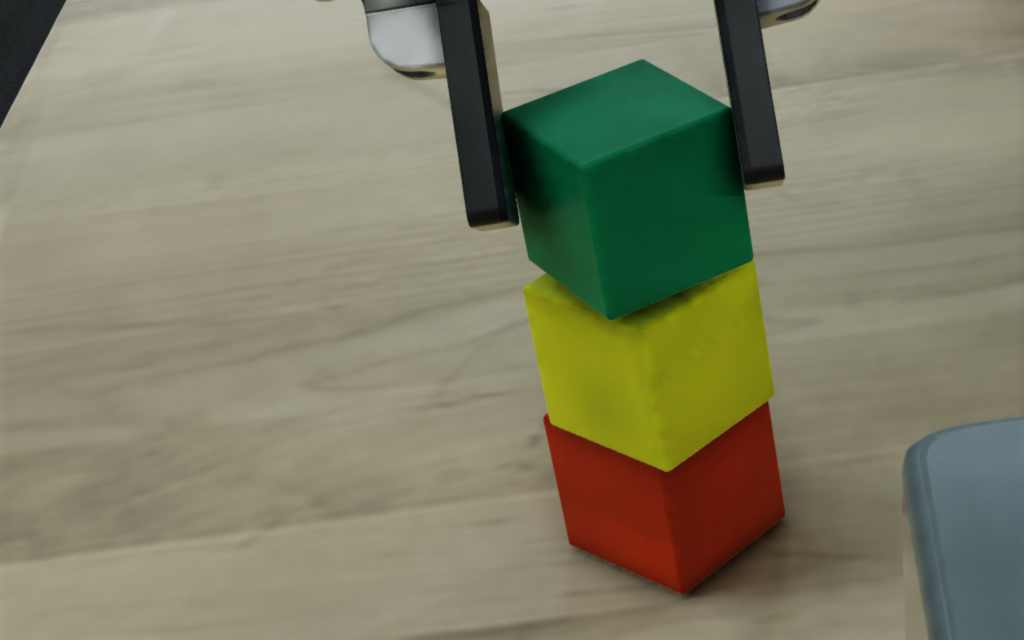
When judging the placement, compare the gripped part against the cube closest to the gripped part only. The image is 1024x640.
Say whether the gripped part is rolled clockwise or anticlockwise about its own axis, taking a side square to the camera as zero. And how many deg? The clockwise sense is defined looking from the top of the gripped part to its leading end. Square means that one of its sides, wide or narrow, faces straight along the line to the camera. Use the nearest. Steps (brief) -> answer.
Across its leading end, its midline runs from x=567, y=291 to x=710, y=232
Square to the camera, that would run from x=557, y=275 to x=722, y=247
So it's rolled about 26° anticlockwise
Answer: 26° anticlockwise

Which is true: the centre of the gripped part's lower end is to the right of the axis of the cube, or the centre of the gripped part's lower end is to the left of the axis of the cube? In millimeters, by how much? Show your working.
Leading end at x=639, y=261, cube at x=637, y=270
Gap along the axis ≈ 2.6 mm
Pushed straight on, it lands at x=642, y=274
Its miss has a component of 4.3 px to the right
Scale that way ≈ 5.77 px/mm
Offset = 4.3 / 5.77 = 0.7 mm
Answer: 0.7 mm right

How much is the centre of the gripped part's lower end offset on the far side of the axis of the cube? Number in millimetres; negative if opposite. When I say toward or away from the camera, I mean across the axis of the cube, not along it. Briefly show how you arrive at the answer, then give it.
Leading end at x=639, y=261, cube at x=637, y=270
Gap along the axis ≈ 2.6 mm
Pushed straight on, it lands at x=642, y=274
Its miss has a component of 4.4 px nearer to the camera
Scale that way ≈ 2.77 px/mm
Offset = 4.4 / 2.77 = 1.6 mm
Answer: -1.6

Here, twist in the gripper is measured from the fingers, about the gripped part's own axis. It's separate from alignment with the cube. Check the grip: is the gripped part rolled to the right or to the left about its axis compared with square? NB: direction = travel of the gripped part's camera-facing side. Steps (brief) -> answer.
Across its leading end, its midline runs from x=567, y=291 to x=710, y=232
Square in the fingers, that would run from x=557, y=274 to x=723, y=248
So it's rolled about 28° to the right
Answer: right

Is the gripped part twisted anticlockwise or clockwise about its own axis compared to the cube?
clockwise

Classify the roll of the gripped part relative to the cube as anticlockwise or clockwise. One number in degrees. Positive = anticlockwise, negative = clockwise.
-16
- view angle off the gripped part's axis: 62°
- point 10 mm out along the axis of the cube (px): x=627, y=220
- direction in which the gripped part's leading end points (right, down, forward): [0.18, 0.86, 0.49]
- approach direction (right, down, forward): [0.18, 0.85, 0.49]
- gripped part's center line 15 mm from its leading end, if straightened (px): x=625, y=184
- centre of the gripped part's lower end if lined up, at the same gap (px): x=634, y=258
